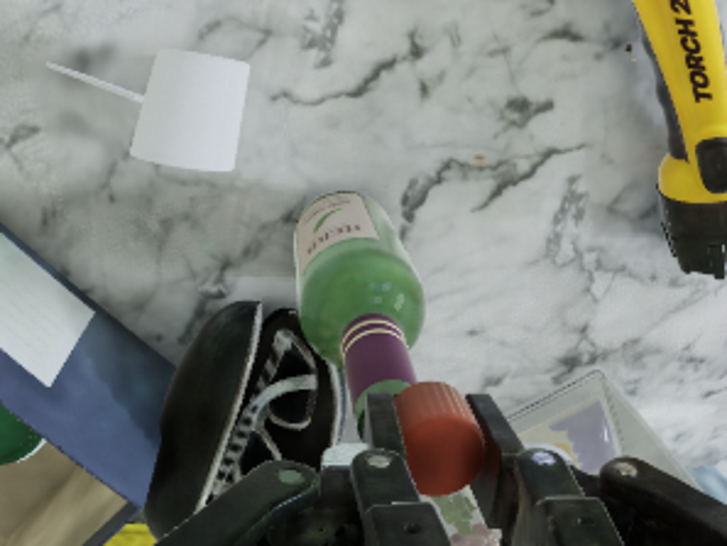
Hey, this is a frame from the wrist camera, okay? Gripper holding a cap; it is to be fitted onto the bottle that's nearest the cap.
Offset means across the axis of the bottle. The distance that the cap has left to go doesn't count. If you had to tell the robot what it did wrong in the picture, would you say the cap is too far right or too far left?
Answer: I'd say it's too far right.

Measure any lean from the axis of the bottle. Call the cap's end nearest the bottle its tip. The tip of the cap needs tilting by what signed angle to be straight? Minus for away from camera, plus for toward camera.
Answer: +10°
